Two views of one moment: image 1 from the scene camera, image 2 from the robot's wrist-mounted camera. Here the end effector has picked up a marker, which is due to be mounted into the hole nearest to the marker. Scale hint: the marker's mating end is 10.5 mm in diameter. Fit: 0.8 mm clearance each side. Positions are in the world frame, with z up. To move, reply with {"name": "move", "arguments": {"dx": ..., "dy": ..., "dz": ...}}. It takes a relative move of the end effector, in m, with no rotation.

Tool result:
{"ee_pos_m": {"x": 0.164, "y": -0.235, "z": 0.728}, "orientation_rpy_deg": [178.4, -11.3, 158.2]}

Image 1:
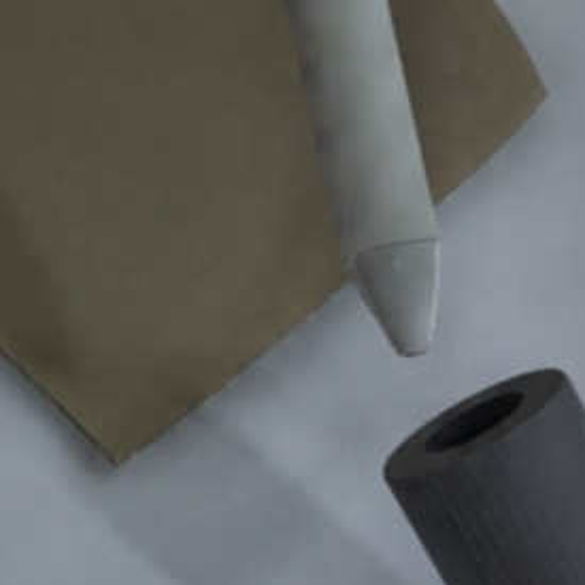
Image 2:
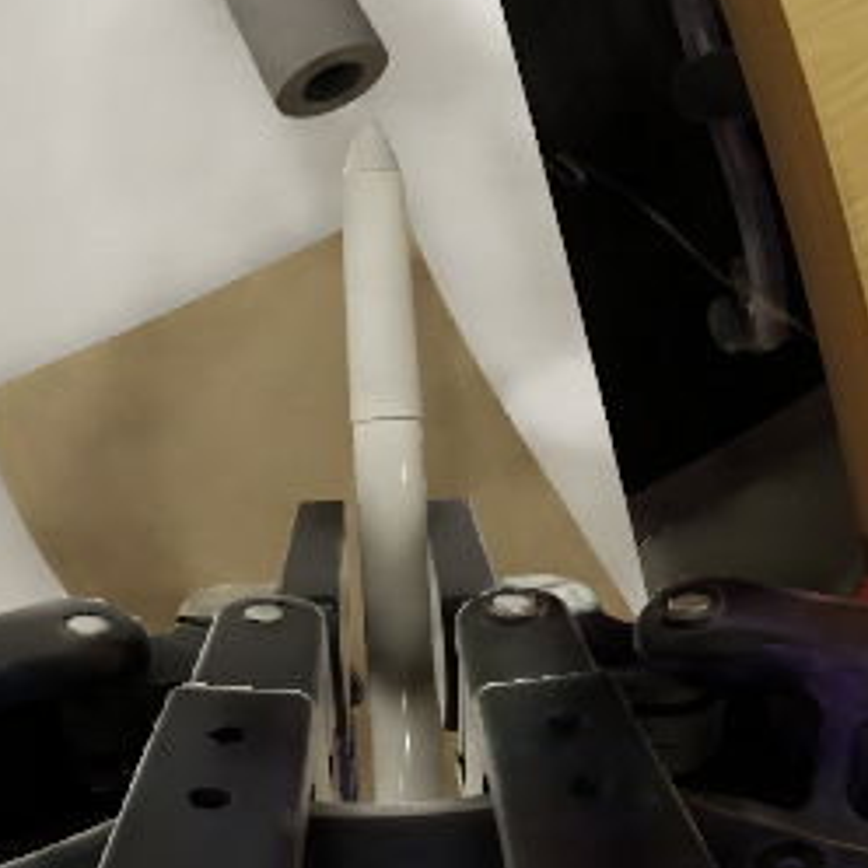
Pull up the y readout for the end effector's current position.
-0.235 m
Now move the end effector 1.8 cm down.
{"name": "move", "arguments": {"dx": 0.000, "dy": 0.000, "dz": -0.018}}
